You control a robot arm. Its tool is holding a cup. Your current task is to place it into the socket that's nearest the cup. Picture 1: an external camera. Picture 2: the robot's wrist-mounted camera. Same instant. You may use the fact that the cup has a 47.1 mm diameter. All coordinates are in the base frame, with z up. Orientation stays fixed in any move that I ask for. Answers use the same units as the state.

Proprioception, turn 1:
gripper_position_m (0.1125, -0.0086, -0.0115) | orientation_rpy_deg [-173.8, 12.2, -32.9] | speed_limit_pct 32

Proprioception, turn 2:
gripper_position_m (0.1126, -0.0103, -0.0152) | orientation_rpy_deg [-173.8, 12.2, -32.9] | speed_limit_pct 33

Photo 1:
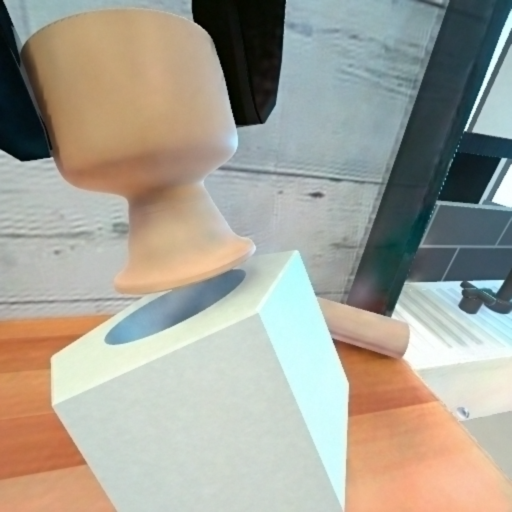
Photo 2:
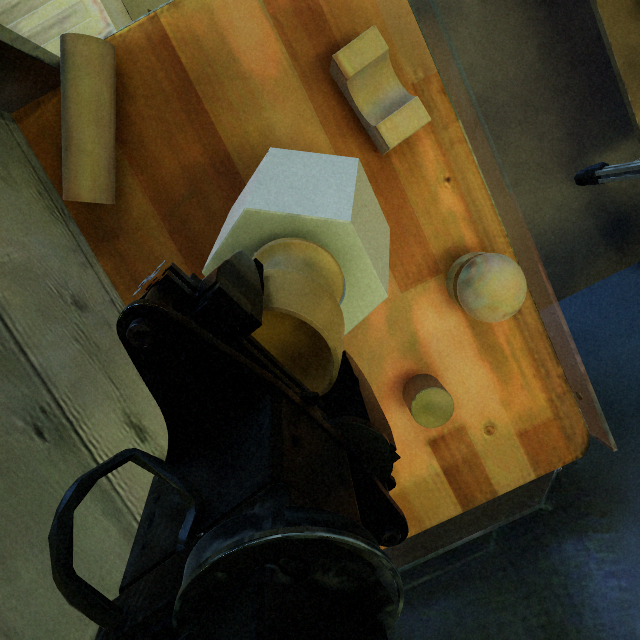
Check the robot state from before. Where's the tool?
(0.1126, -0.0103, -0.0152)

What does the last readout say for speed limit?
33%

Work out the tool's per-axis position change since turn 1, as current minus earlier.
(0.0001, -0.0017, -0.0037)

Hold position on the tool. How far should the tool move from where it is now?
(0.0000, 0.0000, 0.0000)
